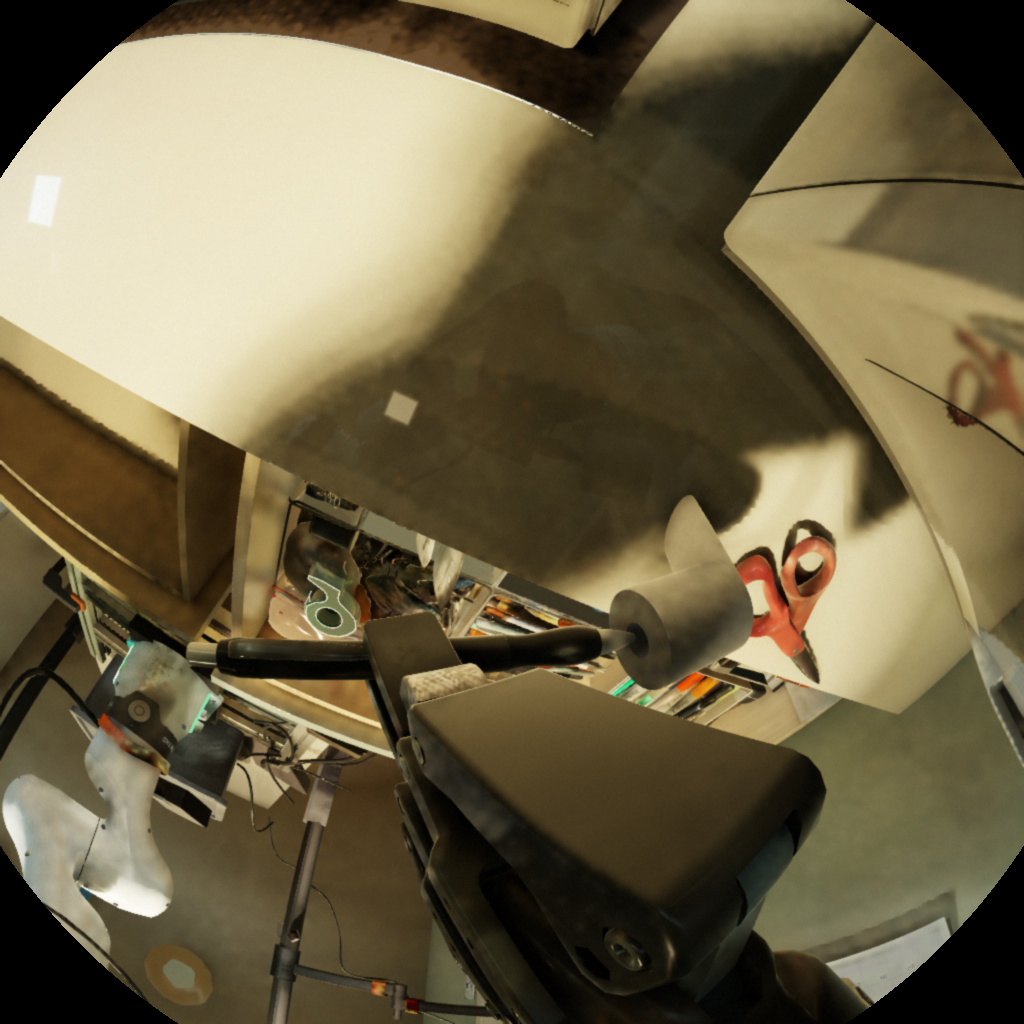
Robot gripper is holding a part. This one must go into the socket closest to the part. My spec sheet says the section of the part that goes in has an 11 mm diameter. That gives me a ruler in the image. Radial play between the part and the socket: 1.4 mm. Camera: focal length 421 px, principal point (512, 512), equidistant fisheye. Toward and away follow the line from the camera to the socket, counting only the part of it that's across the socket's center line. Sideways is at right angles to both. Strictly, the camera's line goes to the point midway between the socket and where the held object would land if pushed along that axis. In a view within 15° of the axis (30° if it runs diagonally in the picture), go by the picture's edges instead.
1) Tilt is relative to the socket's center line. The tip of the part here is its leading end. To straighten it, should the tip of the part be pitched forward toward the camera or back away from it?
The tip should be pitched forward toward the camera.
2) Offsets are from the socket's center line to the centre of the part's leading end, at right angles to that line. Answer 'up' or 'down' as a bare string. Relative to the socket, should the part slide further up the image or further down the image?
down
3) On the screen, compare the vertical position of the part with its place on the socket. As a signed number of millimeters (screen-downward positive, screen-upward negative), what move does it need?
+1.6 mm
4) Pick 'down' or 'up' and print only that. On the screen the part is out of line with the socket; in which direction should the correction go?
down
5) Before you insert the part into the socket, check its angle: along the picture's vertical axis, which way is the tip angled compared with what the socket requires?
Down
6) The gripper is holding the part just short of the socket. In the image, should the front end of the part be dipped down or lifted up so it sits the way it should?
up
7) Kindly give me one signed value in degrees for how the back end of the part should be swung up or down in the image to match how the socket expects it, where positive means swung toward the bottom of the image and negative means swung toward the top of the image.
+9.8°
